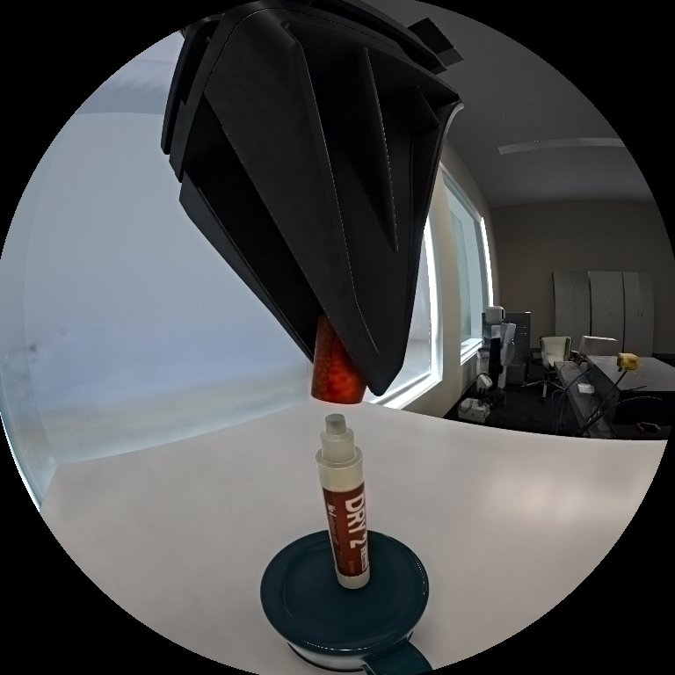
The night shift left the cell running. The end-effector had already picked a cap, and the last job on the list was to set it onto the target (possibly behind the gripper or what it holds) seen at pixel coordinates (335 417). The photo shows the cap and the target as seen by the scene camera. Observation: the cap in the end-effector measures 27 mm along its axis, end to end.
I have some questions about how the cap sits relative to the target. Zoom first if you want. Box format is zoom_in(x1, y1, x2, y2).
zoom_in(230, 310, 410, 490)
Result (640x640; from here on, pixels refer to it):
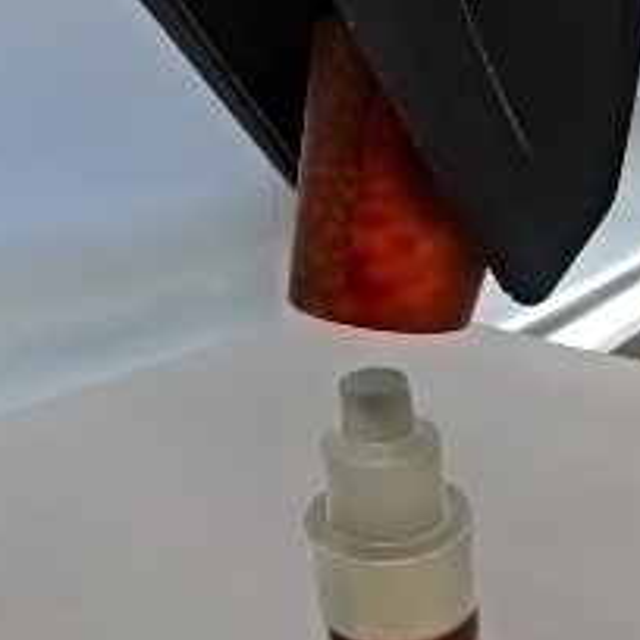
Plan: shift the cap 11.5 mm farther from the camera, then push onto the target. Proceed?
Not yet. Swing the cap's upper end 11 deg left and 10 deg closer to the camera, pivoting on its lower end. Then make that move, and slide it straight on.
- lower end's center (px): [379, 313]
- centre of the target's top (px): [374, 379]
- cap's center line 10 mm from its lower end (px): [396, 187]
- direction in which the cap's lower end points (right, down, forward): [-0.14, 0.99, -0.08]
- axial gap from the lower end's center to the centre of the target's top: 11.0 mm
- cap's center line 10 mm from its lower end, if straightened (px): [371, 189]
